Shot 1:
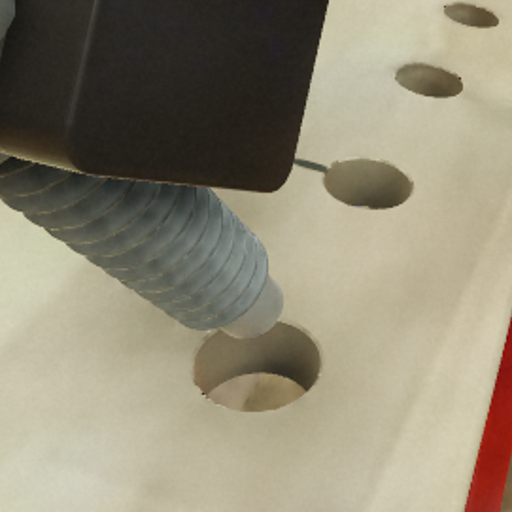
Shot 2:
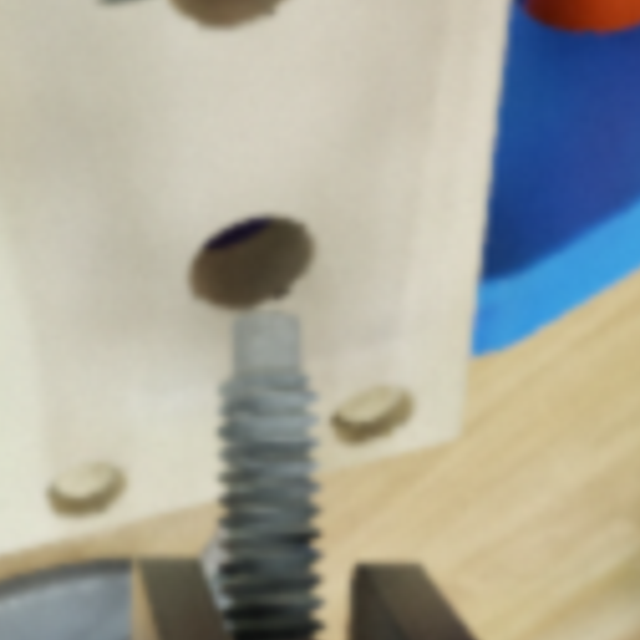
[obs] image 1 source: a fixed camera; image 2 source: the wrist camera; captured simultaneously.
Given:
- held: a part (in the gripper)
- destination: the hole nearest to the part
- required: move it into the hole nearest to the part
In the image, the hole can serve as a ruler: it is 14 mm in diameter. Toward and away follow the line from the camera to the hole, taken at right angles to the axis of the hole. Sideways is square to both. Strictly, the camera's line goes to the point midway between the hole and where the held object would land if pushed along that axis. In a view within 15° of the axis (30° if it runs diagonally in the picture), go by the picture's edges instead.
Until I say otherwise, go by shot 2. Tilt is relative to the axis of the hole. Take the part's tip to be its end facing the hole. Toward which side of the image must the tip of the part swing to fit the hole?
Left
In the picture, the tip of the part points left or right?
right
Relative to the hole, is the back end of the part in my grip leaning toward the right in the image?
No
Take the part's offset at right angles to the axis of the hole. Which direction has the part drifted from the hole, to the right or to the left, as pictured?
It has drifted to the left.
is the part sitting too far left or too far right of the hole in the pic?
too far left
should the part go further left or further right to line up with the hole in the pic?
further right
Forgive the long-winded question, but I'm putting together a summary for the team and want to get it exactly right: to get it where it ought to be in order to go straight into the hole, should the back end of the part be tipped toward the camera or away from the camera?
Toward
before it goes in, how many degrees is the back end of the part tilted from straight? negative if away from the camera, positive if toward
-25°
